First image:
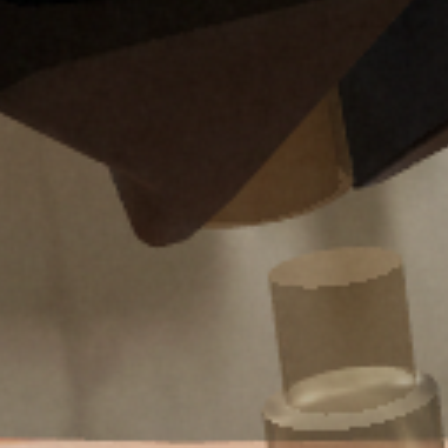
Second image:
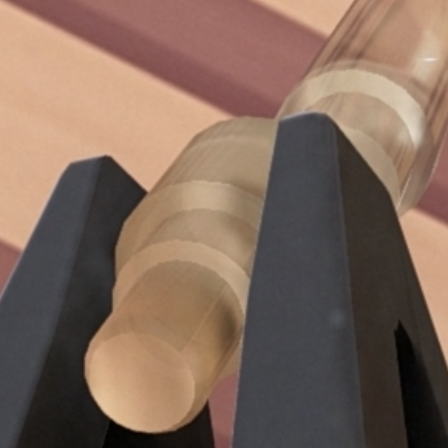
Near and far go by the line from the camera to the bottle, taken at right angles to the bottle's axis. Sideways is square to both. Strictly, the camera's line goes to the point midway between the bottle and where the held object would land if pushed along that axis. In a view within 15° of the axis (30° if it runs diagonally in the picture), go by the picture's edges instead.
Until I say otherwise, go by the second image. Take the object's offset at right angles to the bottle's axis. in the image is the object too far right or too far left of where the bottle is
too far left
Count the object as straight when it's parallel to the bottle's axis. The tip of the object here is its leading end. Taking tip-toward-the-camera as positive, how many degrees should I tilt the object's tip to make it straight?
-6.0 degrees
